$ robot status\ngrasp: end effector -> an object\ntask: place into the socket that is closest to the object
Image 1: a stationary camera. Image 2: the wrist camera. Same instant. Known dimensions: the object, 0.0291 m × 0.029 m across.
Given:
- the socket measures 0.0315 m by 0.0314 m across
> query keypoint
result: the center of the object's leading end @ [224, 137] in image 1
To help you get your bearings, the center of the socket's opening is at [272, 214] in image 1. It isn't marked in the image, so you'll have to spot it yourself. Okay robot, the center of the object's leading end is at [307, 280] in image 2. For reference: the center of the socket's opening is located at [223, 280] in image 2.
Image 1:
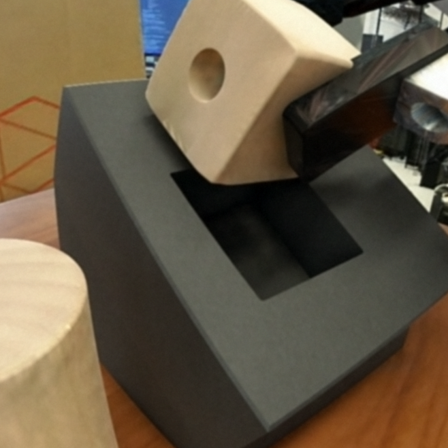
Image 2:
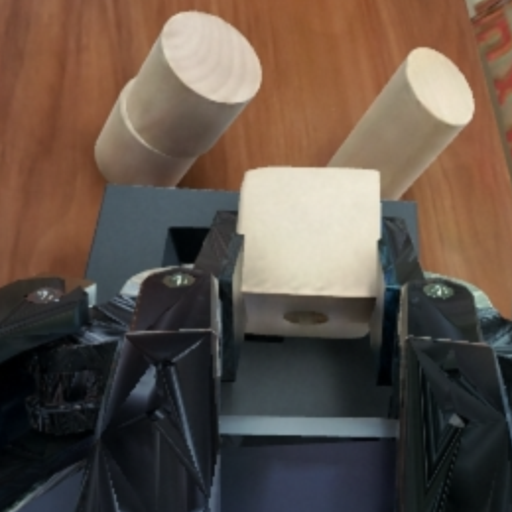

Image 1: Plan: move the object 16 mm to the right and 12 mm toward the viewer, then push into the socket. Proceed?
Not yet. Tilt the object's tail end 4° to the left and 6° toward the viewer, pivoting on its leading end. Then make that move, and guide it straight in.
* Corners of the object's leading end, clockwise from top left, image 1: [141, 96], [237, 101], [304, 179], [206, 191]
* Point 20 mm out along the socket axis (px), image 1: [319, 140]
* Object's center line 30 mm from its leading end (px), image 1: [297, 21]
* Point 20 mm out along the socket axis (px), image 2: [215, 238]
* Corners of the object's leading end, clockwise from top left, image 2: [251, 223], [366, 229], [365, 340], [242, 334]
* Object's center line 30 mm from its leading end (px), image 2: [309, 226]
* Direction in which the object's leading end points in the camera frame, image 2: [-0.06, 0.36, 0.93]
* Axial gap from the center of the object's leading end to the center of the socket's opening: 3 mm
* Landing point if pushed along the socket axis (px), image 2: [306, 285]
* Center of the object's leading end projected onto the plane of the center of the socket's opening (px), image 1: [220, 147]
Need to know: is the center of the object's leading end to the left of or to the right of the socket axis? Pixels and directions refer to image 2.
Right
